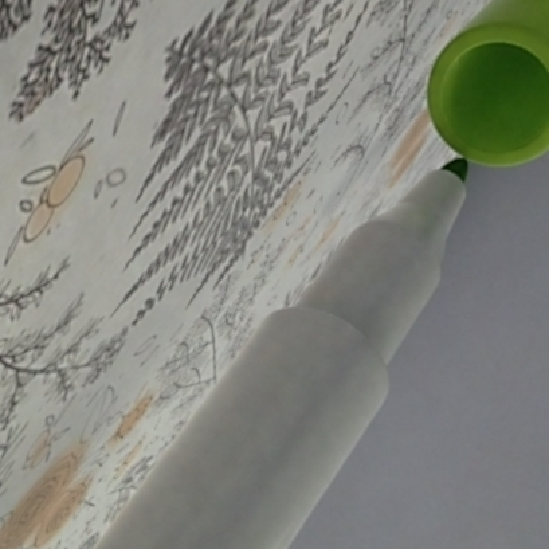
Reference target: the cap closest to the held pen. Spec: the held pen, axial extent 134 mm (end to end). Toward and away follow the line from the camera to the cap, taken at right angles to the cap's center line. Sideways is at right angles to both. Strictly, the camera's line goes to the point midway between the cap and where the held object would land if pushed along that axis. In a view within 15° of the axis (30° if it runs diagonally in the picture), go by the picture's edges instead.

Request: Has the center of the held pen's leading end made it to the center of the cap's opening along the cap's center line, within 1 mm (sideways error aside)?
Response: Yes
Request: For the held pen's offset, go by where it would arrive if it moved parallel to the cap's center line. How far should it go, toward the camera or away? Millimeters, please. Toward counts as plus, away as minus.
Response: +5.1 mm
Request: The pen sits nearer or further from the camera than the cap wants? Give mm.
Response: Further, 5.1 mm.
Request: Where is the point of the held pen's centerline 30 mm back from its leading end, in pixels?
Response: [278, 424]
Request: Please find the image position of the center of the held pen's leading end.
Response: [463, 160]
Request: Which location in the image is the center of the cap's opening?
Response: [496, 98]
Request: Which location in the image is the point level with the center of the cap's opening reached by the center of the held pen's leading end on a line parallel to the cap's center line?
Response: [467, 156]
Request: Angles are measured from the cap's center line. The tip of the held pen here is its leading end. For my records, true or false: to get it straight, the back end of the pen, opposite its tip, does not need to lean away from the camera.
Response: True
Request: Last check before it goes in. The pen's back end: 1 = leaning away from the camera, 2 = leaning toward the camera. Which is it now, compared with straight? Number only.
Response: 1
